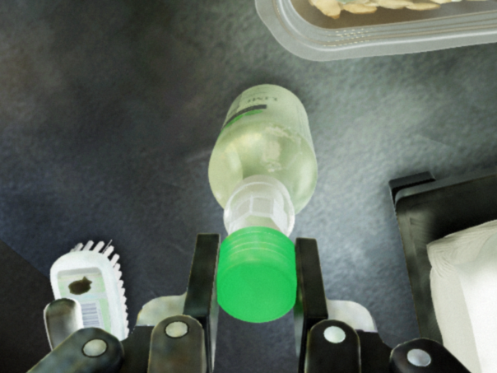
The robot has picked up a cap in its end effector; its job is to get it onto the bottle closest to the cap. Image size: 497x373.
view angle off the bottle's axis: 25.7°
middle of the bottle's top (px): x=257, y=238
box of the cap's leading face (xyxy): [218, 222, 297, 286]
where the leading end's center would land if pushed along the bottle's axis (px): x=258, y=248
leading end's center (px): x=258, y=255

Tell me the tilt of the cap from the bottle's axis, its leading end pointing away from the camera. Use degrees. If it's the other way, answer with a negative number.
-9.9

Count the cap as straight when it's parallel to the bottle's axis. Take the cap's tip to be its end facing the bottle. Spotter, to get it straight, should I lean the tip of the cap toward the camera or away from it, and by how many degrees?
Away from the camera, 9.9°
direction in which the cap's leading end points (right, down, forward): [0.05, -0.50, 0.86]

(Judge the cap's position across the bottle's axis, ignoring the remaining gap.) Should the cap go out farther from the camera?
No

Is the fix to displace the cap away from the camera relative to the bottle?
No
